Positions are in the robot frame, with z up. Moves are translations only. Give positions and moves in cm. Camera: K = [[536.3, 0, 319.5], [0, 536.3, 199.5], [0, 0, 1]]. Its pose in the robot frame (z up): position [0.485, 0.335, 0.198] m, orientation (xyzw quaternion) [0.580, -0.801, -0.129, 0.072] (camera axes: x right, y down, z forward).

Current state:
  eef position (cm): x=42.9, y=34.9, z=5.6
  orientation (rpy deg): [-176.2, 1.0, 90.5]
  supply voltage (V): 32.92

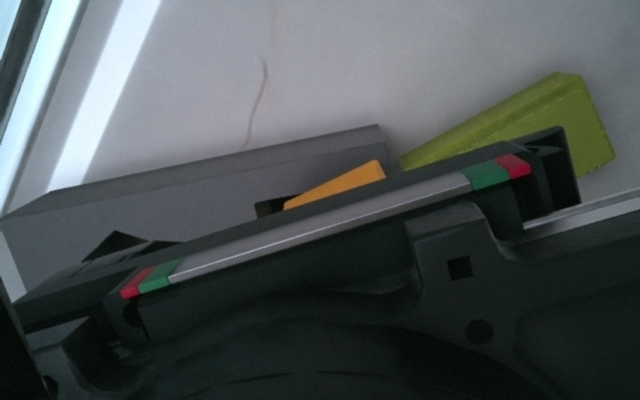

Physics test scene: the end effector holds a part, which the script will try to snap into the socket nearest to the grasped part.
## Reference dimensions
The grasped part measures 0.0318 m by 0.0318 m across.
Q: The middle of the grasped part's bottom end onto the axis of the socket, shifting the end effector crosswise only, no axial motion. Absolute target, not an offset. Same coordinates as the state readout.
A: x=42.5, y=36.2, z=5.6
